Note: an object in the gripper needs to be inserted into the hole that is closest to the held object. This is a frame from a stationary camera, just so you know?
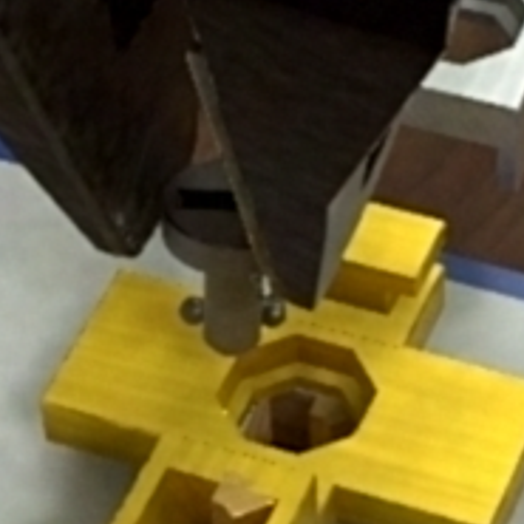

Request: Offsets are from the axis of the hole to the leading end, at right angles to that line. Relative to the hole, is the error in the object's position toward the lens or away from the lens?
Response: Away from the lens
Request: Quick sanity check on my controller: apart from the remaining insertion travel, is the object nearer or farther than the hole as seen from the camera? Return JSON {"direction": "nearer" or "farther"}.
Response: {"direction": "farther"}
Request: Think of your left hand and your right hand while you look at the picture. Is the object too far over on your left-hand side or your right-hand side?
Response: It's too far over on the left-hand side.
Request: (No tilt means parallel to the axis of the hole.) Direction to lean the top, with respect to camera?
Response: Toward the camera.
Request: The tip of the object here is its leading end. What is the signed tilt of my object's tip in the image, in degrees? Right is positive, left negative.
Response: -4°
